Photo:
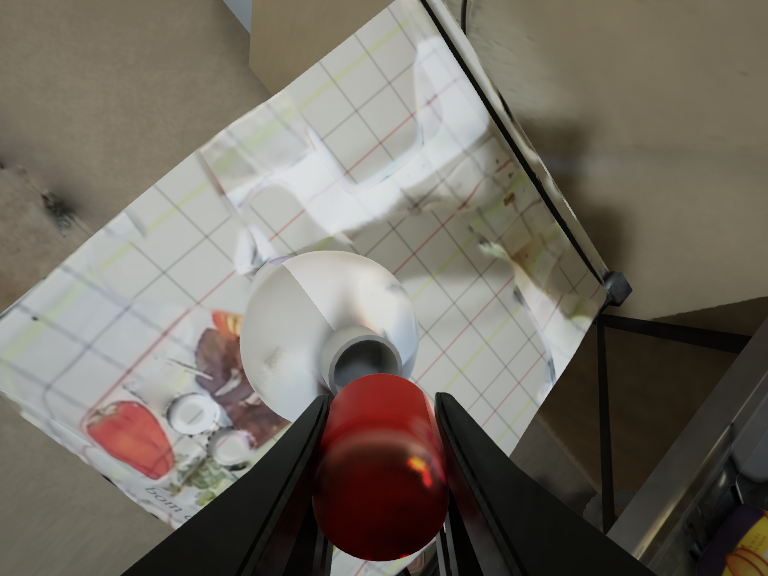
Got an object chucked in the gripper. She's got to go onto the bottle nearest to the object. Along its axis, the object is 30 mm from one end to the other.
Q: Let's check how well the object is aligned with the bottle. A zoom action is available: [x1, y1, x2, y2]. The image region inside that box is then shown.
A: [270, 240, 550, 520]
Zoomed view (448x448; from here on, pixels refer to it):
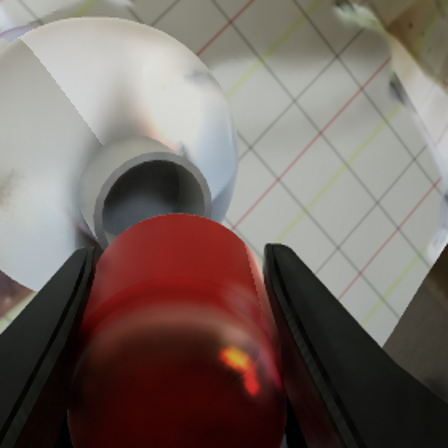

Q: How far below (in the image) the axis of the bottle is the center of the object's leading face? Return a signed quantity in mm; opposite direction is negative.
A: 9.7

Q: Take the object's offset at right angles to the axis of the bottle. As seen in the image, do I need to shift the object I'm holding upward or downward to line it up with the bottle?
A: upward

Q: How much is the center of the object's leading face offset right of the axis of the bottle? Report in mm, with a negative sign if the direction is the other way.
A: 0.2

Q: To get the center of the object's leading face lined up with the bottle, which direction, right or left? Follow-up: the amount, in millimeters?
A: 0.2 mm left

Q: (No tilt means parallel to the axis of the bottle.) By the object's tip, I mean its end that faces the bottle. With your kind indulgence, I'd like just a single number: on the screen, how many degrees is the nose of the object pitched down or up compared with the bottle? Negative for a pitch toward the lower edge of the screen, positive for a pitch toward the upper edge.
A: +3.8°

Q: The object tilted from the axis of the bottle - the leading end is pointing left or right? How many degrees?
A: 19.4 degrees right

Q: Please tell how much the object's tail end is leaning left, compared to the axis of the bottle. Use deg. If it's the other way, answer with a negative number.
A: 19.4

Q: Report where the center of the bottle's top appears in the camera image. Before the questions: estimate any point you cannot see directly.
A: [155, 212]

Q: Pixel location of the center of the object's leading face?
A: [177, 291]

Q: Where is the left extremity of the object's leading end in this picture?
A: [92, 289]

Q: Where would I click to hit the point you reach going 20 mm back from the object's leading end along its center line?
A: [178, 371]

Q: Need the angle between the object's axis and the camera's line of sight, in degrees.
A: 29.4

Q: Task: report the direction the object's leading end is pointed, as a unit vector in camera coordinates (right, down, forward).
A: [-0.01, -0.16, 0.99]

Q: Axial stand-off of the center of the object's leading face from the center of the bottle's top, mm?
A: 11.7 mm

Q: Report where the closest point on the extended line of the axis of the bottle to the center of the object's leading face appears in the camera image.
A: [176, 234]

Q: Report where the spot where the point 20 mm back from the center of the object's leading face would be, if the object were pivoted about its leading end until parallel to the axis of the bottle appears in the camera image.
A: [228, 357]

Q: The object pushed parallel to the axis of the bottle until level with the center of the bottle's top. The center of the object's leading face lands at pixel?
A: [156, 263]

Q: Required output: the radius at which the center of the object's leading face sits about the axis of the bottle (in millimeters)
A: 9.7
